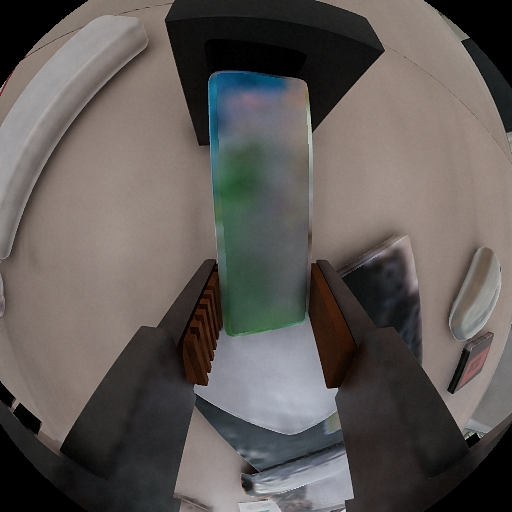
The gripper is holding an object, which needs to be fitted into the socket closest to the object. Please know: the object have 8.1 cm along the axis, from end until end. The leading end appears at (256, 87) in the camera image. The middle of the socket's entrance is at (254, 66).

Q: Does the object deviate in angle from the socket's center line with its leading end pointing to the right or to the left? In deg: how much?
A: left, 1 degree
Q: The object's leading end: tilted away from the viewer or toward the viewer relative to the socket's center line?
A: toward
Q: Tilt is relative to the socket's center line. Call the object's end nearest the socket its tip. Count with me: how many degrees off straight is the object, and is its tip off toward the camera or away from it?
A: 9 degrees, toward the camera.
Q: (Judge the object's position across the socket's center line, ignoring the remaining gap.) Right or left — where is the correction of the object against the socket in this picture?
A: Left
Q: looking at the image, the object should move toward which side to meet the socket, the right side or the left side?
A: the left side
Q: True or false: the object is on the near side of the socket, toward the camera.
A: False
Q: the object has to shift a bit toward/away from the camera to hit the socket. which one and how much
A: toward, 5.0 mm
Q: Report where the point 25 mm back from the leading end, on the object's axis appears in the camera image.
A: (259, 153)
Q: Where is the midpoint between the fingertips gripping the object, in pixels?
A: (266, 280)
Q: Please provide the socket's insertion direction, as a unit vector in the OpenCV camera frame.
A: [-0.02, -1.00, -0.08]
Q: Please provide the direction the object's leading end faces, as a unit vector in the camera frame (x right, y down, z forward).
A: [-0.04, -0.97, -0.23]
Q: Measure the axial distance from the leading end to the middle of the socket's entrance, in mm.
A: 5.8 mm
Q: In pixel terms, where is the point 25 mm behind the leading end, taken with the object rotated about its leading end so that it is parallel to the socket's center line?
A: (258, 148)
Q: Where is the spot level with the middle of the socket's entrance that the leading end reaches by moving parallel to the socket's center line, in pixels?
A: (256, 75)
